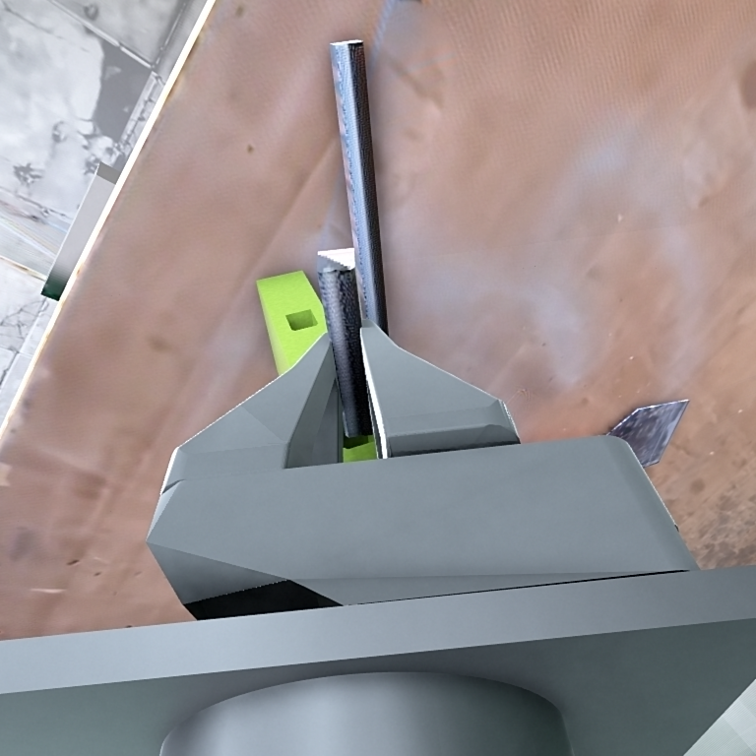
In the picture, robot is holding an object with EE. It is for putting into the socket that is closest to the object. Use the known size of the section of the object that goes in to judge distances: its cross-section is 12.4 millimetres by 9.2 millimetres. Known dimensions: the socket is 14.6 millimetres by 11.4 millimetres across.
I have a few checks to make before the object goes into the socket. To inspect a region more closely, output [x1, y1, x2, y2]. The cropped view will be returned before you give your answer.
[260, 280, 460, 480]
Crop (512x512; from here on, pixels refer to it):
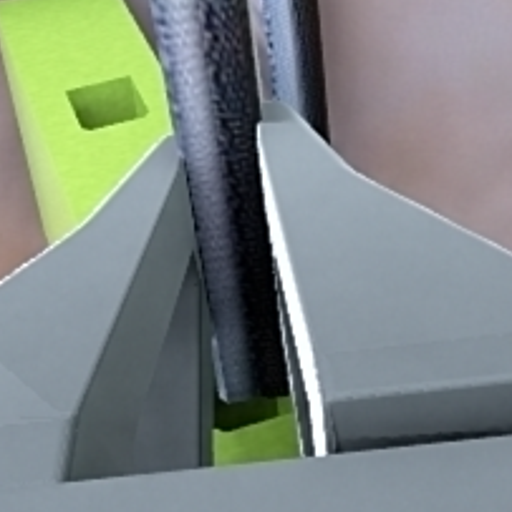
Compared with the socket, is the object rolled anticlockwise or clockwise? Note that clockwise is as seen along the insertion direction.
clockwise
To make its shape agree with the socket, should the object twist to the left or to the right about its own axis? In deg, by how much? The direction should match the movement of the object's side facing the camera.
16° right
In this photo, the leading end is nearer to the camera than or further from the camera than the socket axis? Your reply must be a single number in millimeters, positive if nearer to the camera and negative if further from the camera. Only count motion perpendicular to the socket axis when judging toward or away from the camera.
-1.5
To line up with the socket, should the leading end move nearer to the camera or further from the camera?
nearer
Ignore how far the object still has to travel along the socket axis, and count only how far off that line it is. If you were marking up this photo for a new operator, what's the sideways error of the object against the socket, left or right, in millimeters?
Right, 1.8 mm
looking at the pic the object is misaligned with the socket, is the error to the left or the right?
to the right
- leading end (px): (256, 366)
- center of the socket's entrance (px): (244, 383)
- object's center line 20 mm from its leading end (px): (238, 240)
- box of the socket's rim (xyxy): [183, 335, 307, 435]
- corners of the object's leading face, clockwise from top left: (219, 338), (291, 331), (296, 396), (219, 403)
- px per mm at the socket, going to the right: 8.1
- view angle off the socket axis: 48°
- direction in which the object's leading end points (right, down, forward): [0.08, 0.78, 0.62]
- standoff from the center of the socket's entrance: 1.2 mm
